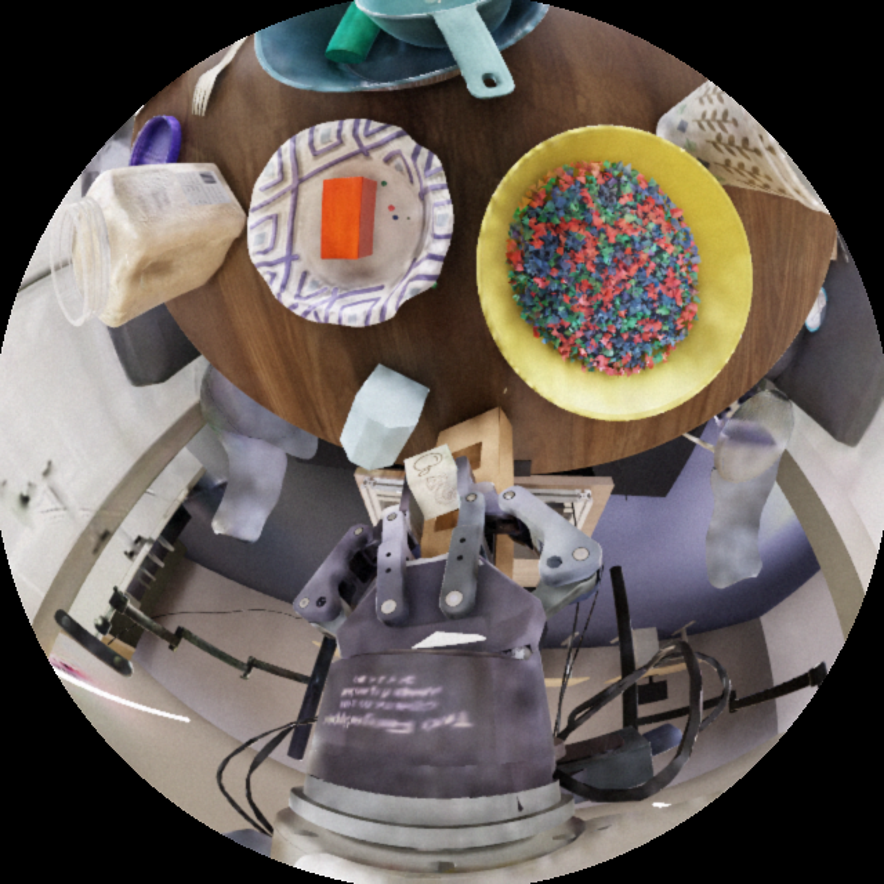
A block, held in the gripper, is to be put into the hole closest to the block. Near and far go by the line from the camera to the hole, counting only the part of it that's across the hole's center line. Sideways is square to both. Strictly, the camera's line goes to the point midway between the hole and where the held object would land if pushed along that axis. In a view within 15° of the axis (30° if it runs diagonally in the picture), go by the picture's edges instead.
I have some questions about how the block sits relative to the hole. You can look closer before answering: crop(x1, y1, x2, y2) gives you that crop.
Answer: crop(380, 450, 520, 590)
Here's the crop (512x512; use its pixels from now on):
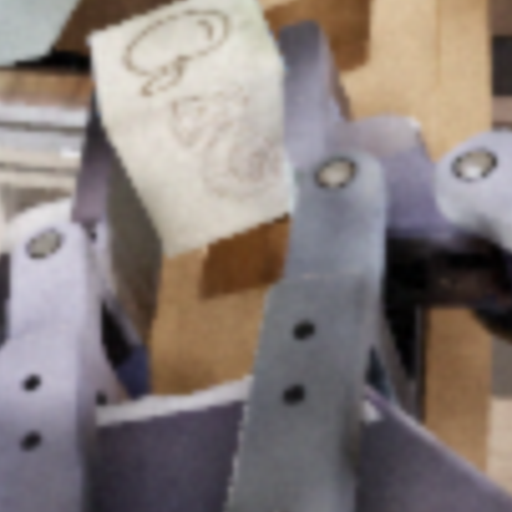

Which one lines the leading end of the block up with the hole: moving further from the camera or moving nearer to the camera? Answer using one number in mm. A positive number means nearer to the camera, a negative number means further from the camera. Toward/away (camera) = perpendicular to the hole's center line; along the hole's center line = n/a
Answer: +2

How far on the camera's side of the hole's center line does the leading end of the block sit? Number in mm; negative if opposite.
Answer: -2

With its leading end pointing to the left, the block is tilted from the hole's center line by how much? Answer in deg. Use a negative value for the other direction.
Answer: +15

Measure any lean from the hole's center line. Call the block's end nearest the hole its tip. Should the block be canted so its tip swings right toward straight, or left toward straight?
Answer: Right

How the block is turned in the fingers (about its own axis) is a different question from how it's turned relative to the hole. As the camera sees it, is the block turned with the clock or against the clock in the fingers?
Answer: against

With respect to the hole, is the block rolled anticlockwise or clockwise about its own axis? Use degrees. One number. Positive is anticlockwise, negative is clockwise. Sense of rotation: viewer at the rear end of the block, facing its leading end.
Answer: +23

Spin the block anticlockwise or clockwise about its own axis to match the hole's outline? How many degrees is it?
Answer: 23° clockwise

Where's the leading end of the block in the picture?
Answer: (234, 178)

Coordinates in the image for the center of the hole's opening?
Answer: (279, 215)

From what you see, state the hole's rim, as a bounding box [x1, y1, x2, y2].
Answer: [195, 129, 361, 302]

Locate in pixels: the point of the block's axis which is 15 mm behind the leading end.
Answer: (207, 114)

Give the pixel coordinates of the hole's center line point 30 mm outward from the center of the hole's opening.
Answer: (186, 111)

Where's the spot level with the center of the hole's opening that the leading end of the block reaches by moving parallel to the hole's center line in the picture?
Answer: (269, 216)
